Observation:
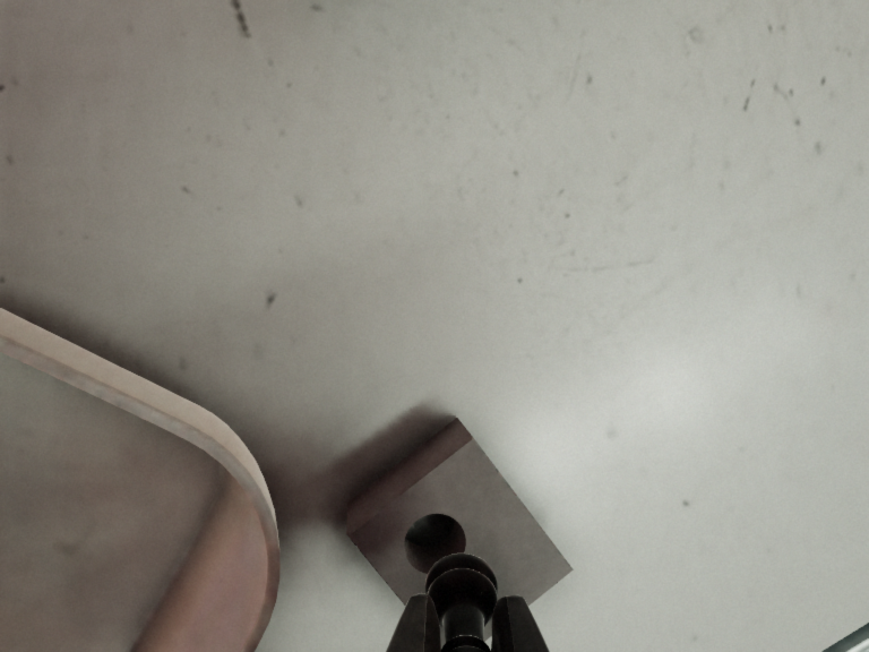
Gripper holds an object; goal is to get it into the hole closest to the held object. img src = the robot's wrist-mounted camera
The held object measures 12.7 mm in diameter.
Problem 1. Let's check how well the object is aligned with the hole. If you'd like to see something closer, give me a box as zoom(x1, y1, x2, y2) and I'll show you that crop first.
zoom(350, 372, 630, 652)
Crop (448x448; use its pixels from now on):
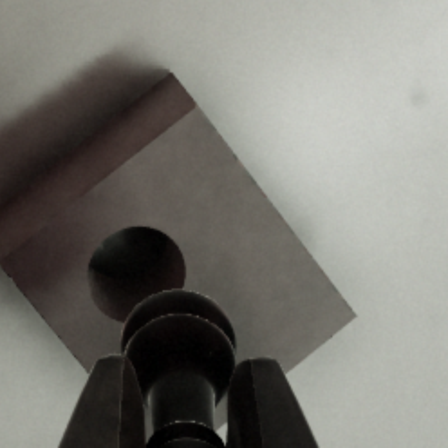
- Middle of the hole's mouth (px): (136, 275)
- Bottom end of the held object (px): (177, 336)
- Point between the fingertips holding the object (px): (184, 414)
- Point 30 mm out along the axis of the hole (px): (177, 402)
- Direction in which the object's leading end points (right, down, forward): [0.00, -0.26, 0.97]
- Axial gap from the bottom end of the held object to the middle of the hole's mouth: 21.8 mm
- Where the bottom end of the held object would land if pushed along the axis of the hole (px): (147, 255)
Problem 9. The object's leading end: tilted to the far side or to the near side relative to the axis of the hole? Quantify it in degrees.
Near side, 8°
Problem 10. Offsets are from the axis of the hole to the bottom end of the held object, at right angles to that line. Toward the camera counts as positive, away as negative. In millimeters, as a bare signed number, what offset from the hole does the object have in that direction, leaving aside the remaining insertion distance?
2.0
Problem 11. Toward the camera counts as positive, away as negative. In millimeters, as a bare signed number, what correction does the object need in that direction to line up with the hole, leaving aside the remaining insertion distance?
-2.0
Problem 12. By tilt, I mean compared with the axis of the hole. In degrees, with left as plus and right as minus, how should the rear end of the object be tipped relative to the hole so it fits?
-11°
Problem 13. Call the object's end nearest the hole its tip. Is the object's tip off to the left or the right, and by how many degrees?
The right, 11°
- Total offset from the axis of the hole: 3.0 mm
